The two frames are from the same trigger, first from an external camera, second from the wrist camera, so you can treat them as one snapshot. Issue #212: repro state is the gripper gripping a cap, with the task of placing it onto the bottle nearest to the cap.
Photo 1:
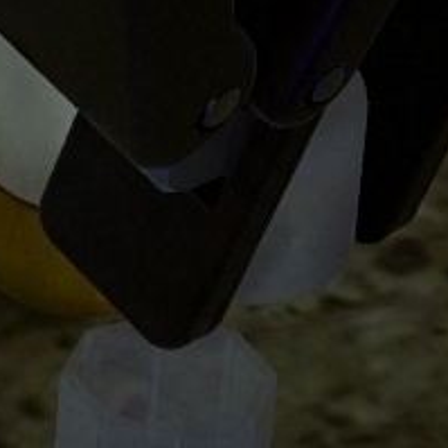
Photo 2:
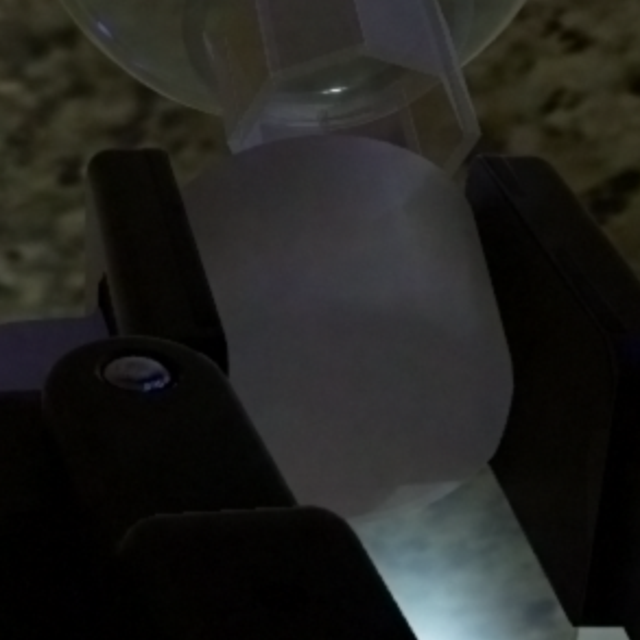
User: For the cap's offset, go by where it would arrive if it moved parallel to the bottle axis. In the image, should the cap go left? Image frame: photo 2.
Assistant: No

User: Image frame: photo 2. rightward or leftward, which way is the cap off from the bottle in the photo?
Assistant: leftward

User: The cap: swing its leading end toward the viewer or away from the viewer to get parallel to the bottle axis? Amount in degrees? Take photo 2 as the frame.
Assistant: Toward, 1°

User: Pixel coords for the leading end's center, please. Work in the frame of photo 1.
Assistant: (218, 231)

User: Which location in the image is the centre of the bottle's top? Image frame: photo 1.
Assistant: (168, 374)

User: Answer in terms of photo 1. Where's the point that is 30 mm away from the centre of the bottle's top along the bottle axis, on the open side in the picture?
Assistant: (190, 127)

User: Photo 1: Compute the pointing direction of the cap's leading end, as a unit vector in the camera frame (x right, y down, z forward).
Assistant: [-0.06, 0.86, 0.50]

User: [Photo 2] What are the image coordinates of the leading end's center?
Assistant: (310, 255)

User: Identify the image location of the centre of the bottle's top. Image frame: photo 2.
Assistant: (354, 139)

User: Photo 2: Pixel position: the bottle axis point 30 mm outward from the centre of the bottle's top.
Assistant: (414, 389)

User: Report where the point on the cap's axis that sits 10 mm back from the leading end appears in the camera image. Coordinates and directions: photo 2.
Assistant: (326, 341)

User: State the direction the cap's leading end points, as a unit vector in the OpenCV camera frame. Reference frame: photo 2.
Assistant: [0.04, -0.62, 0.78]

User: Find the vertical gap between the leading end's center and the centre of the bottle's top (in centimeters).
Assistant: 1.50 cm

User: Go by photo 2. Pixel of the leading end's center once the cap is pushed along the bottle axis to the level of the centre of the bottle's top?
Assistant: (286, 139)

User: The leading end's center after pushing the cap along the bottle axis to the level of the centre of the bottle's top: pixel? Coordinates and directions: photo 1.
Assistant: (207, 352)

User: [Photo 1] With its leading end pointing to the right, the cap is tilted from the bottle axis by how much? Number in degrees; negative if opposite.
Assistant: -1

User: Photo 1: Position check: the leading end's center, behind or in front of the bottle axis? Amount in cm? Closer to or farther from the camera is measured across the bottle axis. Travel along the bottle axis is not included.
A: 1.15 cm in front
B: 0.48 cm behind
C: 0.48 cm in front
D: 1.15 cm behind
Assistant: B

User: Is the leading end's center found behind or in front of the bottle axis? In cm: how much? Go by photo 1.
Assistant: Behind, 0.48 cm
